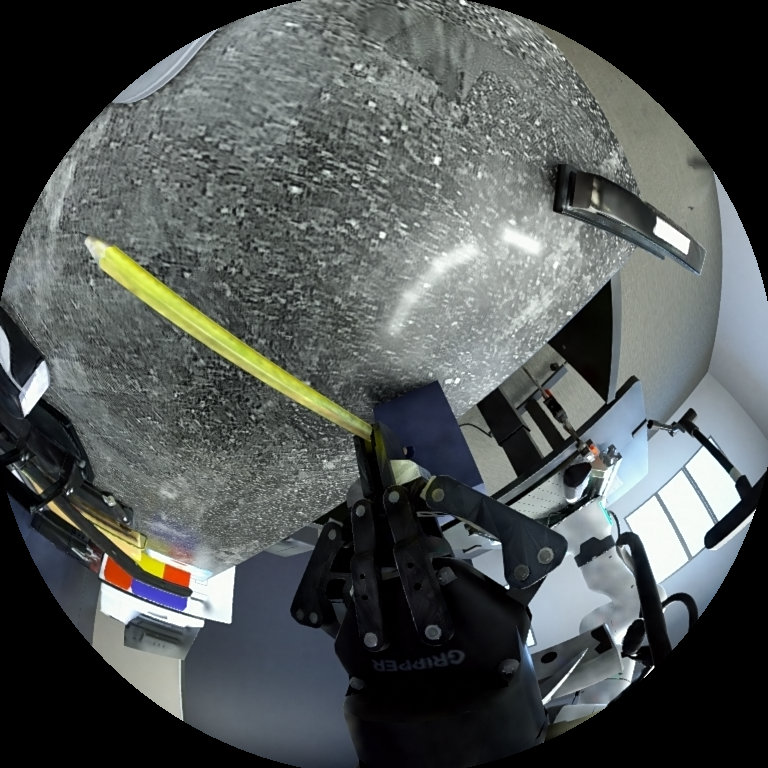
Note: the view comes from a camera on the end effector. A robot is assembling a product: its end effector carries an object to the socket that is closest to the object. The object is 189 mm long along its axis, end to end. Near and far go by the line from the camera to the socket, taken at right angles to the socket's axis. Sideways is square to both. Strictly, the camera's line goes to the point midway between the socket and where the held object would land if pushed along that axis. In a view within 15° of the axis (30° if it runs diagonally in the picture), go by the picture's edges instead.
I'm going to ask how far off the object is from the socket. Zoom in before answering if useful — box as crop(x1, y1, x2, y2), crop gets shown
crop(360, 400, 460, 500)
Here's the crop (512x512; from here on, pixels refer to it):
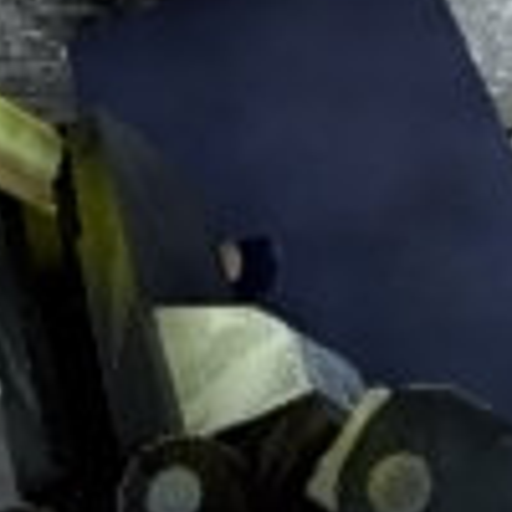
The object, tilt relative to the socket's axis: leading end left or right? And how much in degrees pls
right, 13 degrees
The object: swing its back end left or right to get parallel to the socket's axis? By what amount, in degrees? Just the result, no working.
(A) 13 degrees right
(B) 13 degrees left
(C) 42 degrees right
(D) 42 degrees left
A
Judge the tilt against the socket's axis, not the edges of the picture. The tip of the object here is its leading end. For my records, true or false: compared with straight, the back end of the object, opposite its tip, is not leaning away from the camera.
True
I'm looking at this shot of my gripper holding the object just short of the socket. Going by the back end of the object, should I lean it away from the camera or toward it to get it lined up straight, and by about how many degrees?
Away from the camera, 9°
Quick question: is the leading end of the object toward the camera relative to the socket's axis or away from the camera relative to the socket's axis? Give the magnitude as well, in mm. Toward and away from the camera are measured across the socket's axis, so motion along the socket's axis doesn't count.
toward, 1.2 mm
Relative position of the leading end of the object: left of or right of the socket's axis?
left
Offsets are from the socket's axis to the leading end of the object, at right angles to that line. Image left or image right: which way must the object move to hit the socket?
Image right
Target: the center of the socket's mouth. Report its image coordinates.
(242, 267)
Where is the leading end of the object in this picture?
(221, 266)
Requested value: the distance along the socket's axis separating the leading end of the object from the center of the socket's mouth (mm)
4.1 mm
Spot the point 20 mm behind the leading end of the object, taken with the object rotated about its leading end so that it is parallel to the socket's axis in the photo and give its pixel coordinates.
(157, 177)
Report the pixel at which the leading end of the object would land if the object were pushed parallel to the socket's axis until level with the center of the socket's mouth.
(232, 282)
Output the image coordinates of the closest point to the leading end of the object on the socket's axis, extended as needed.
(230, 250)
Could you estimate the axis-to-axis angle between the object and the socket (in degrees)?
16 degrees
